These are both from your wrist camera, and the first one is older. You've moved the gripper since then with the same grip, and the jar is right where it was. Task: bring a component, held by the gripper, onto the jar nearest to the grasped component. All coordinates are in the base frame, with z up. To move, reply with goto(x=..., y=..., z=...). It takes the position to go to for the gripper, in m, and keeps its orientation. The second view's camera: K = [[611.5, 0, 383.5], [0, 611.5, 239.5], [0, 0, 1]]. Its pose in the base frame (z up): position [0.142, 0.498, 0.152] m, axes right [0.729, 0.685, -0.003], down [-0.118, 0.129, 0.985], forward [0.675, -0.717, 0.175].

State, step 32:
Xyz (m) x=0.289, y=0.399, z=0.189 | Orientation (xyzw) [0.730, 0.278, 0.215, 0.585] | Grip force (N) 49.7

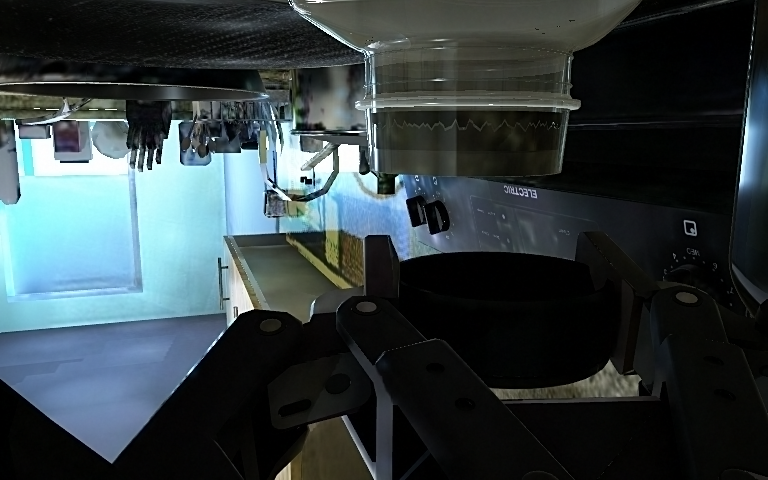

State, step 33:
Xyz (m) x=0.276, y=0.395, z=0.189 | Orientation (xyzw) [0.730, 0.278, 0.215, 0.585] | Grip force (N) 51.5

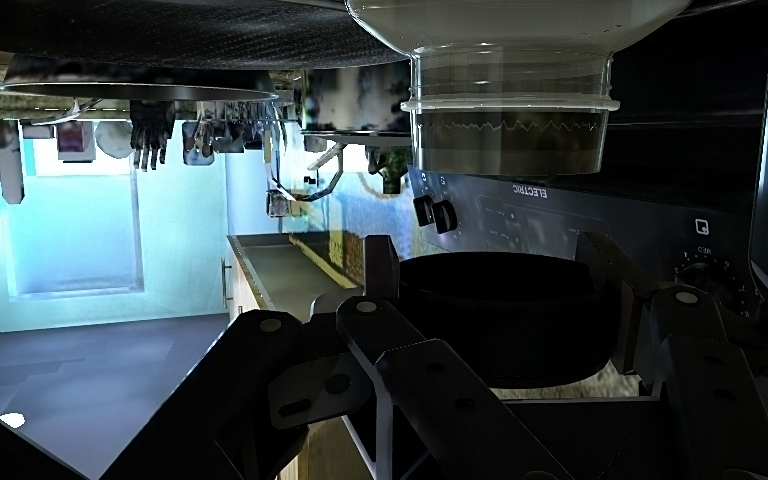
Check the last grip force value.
51.5 N
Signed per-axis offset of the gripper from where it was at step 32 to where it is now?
x=-0.013, y=-0.004, z=0.000
